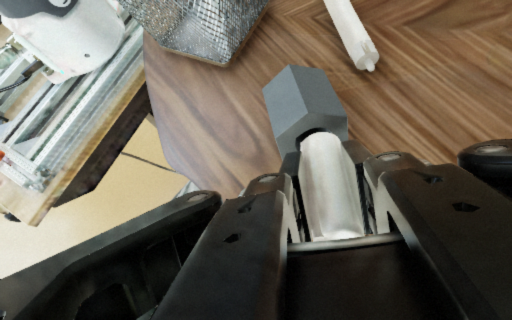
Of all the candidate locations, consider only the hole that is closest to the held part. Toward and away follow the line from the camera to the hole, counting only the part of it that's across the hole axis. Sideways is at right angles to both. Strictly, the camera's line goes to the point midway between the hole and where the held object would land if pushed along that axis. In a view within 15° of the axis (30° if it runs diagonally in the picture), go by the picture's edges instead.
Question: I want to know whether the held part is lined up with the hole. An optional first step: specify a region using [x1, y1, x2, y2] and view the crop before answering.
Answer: [190, 10, 420, 240]
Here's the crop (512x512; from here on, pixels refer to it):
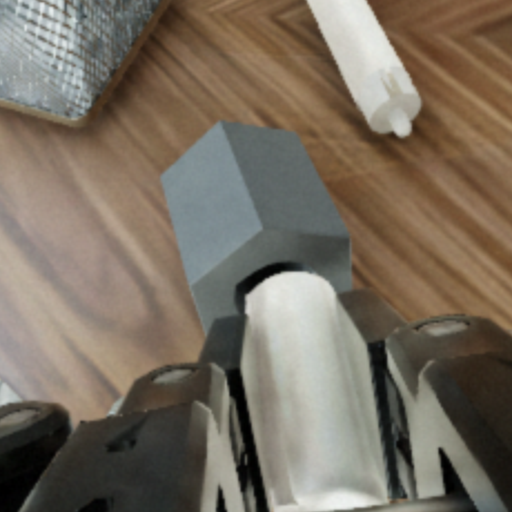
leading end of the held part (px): x=287, y=300
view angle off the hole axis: 50 degrees
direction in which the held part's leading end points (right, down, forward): [0.01, -0.75, 0.66]
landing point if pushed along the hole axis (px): x=272, y=260

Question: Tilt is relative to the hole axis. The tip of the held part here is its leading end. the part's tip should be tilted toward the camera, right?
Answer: yes

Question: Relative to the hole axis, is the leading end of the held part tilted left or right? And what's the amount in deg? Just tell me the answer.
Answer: right, 8 degrees

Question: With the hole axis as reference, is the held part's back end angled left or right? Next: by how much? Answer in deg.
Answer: left, 8 degrees

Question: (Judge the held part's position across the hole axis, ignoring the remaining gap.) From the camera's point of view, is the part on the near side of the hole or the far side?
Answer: The near side.

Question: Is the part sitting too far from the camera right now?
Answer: No
